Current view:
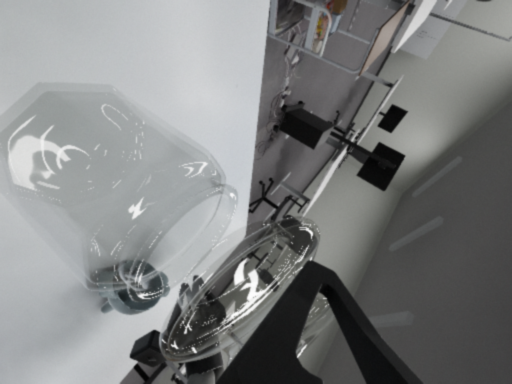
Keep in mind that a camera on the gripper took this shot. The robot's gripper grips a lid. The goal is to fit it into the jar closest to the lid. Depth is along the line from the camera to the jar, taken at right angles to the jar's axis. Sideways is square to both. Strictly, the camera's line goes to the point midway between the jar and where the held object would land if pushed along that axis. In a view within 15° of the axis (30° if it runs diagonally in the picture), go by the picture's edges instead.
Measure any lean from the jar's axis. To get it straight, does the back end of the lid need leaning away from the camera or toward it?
Away from the camera
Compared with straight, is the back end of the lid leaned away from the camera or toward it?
Toward the camera
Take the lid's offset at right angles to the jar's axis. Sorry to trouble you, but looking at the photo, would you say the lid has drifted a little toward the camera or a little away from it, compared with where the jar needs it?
toward
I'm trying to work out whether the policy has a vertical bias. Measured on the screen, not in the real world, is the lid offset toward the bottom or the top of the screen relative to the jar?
Top
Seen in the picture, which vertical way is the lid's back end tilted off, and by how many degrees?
Down, 13°
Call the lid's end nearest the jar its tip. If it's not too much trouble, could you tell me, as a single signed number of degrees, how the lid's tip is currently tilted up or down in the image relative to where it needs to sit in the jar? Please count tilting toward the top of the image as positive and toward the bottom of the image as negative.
+13°
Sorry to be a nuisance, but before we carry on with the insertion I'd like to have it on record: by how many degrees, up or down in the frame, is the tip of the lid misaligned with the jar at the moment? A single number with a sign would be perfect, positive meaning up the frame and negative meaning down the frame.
+13°
